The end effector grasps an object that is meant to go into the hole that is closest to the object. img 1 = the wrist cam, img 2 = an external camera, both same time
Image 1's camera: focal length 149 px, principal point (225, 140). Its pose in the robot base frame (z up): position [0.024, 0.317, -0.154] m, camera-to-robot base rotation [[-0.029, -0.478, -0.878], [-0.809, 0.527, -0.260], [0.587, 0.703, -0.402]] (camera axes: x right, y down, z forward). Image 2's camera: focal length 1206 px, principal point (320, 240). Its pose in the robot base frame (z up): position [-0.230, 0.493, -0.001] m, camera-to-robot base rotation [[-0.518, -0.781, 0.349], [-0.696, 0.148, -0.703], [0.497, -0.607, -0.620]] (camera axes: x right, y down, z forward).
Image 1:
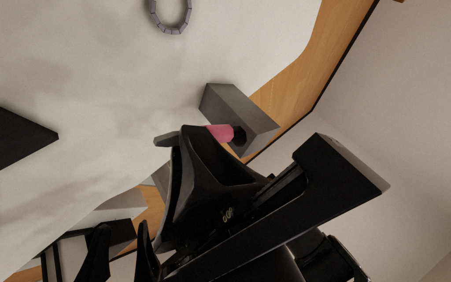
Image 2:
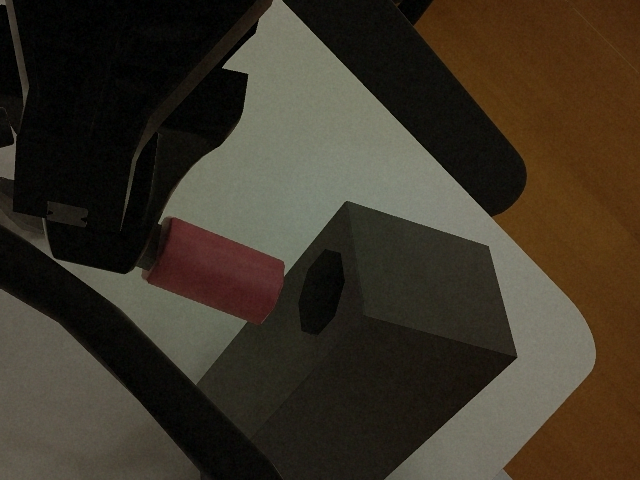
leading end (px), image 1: (227, 133)
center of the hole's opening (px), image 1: (238, 136)
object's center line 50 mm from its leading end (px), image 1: (189, 137)
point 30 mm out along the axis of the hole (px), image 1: (218, 142)
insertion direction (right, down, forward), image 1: [0.72, -0.22, 0.66]
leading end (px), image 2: (269, 292)
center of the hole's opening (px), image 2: (320, 292)
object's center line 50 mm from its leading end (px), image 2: (102, 227)
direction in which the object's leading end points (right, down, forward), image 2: [0.87, 0.36, 0.33]
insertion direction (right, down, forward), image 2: [0.86, 0.26, 0.44]
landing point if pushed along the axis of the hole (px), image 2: (307, 302)
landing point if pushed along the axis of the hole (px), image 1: (234, 131)
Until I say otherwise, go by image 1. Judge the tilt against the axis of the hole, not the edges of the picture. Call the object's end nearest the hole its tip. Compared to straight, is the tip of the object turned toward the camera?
No
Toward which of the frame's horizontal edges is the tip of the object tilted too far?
Toward the bottom edge
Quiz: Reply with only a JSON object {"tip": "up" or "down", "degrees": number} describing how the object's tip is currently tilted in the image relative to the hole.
{"tip": "down", "degrees": 6}
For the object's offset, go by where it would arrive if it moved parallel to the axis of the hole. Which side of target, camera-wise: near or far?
Far.
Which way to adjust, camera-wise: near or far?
Near.
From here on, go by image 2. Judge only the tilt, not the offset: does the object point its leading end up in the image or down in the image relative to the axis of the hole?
down
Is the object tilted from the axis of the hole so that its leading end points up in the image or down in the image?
down
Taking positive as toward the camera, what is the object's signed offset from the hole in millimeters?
-6 mm
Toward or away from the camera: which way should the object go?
Toward the camera
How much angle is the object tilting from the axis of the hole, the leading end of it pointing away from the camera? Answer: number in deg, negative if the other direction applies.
-7
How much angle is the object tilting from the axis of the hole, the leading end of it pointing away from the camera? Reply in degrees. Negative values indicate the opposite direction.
-7
